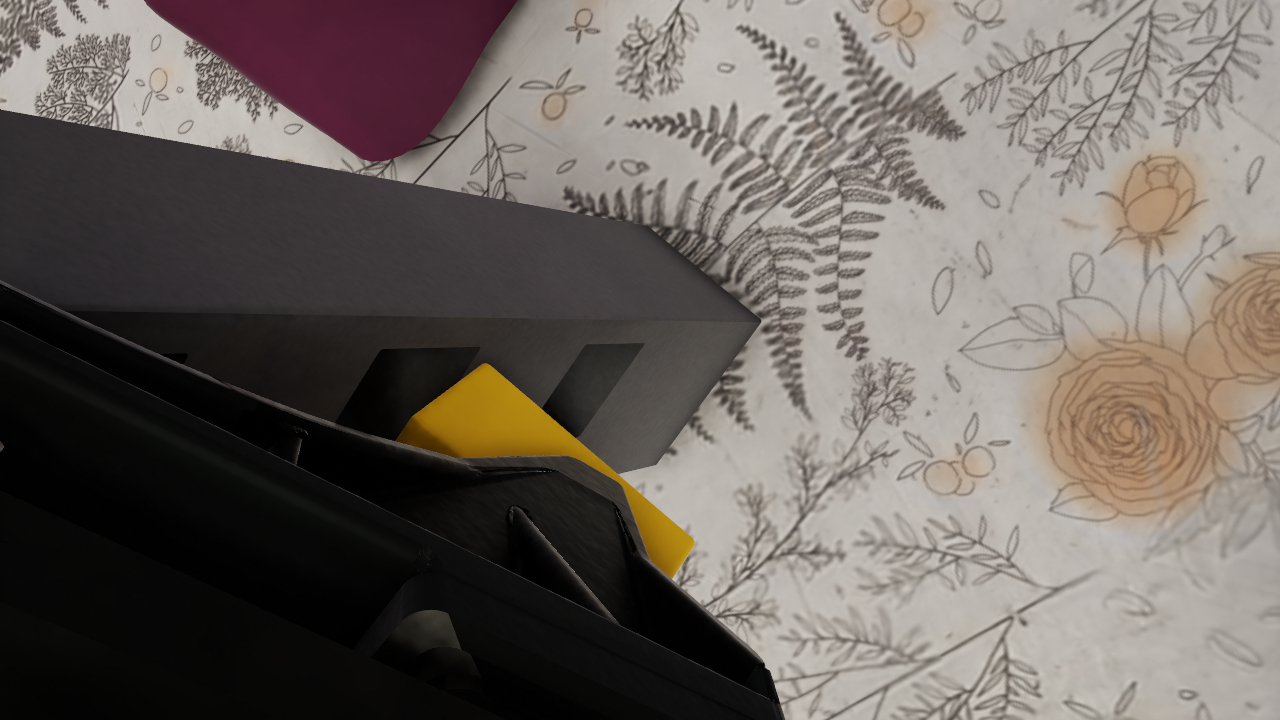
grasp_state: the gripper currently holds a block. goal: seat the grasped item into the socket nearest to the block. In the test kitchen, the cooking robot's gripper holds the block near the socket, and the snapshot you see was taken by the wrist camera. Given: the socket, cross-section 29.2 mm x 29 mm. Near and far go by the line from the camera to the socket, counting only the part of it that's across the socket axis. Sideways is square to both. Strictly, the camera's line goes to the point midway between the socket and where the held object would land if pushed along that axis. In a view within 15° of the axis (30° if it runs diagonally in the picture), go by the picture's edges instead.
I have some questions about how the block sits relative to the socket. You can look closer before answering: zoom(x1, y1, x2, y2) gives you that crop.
zoom(180, 190, 570, 580)
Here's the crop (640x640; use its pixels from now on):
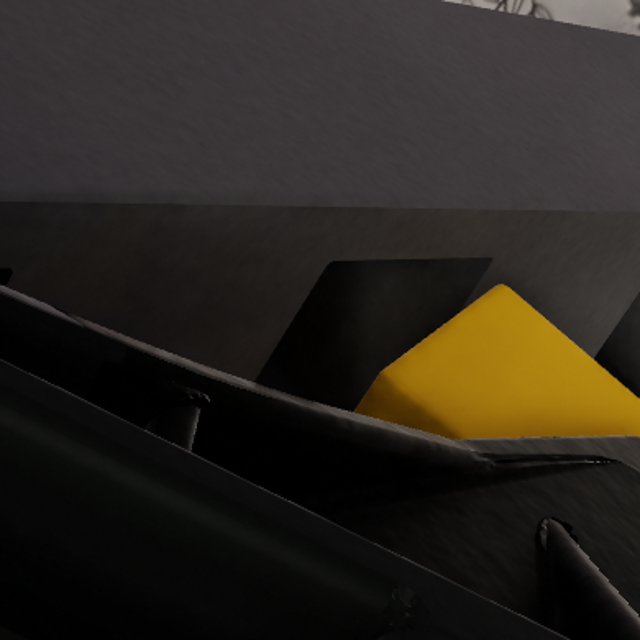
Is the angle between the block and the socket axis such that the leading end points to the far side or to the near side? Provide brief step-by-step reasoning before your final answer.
If it were straight, the block would be seen about 65° from end-on
It's seen about 81° from end-on
Its back end leans 81 - 65 = 16° to the far side, so its leading end points to the near side
Answer: Near side
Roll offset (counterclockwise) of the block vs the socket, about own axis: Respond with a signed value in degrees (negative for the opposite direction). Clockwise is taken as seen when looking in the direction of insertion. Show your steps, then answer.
Across its leading end, its midline runs from [340, 472] to [443, 321]
Matched to the socket, that would run from [327, 482] to [455, 313]
So it's rolled about 13° counterclockwise
Answer: 13
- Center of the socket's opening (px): [349, 364]
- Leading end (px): [390, 399]
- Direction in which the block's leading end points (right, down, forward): [-0.76, -0.65, 0.06]
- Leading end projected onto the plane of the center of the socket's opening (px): [353, 362]
